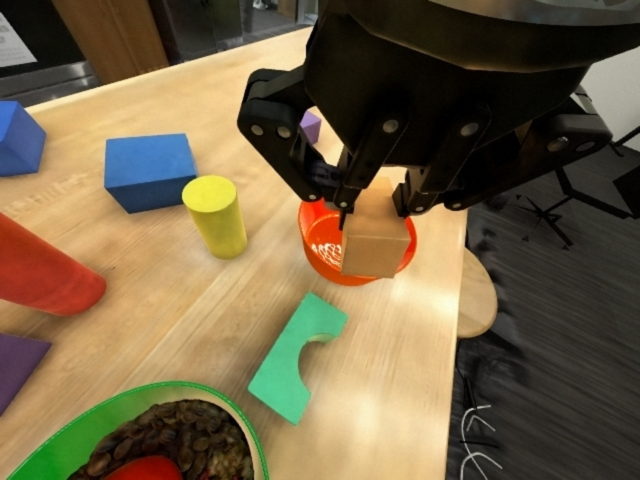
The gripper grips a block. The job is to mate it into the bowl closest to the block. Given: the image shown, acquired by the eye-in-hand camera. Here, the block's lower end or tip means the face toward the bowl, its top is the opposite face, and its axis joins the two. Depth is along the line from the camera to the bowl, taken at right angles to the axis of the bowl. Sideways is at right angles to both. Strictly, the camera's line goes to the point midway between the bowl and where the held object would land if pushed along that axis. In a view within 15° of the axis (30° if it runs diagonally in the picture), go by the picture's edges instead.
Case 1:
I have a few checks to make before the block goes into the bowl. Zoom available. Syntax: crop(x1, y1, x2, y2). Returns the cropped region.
crop(150, 120, 470, 440)
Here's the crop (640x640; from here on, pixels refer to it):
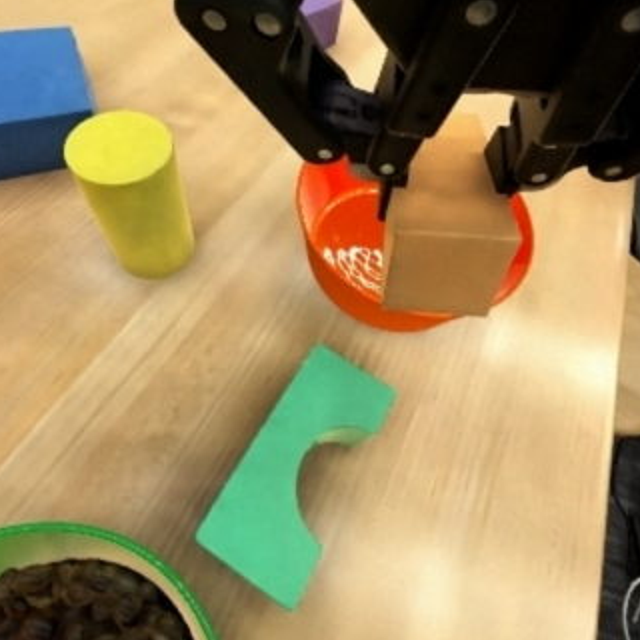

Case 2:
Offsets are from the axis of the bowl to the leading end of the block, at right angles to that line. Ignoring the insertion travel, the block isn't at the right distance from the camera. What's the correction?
Move it farther from the camera.

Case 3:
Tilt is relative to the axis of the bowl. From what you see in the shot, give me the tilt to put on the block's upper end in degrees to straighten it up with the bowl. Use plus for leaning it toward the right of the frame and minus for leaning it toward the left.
13°

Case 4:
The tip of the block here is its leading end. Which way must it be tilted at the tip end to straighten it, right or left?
left

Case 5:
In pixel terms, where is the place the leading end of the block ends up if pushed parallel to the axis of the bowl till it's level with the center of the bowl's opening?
(414, 256)

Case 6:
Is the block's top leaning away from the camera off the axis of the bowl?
yes

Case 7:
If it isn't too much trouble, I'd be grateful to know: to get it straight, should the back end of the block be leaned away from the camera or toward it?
Toward

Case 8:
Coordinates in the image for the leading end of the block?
(424, 240)

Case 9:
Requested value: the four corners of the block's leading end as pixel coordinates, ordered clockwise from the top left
(379, 183), (456, 188), (486, 318), (380, 311)

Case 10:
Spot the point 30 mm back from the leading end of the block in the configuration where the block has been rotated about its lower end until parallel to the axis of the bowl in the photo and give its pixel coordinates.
(453, 195)

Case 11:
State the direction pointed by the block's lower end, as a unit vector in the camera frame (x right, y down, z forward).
[-0.03, 0.71, 0.70]

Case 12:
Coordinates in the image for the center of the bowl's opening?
(418, 203)

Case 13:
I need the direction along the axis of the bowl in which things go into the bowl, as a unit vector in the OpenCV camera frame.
[-0.18, 0.54, 0.82]

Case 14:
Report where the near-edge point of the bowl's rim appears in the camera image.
(364, 291)

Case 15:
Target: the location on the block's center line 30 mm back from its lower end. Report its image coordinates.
(438, 182)

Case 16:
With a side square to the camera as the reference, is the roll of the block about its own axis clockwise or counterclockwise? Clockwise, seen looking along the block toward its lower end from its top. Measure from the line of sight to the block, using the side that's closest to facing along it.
counterclockwise

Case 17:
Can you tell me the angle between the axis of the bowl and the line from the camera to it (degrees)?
43 degrees

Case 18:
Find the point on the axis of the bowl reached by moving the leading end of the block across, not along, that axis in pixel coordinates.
(428, 185)
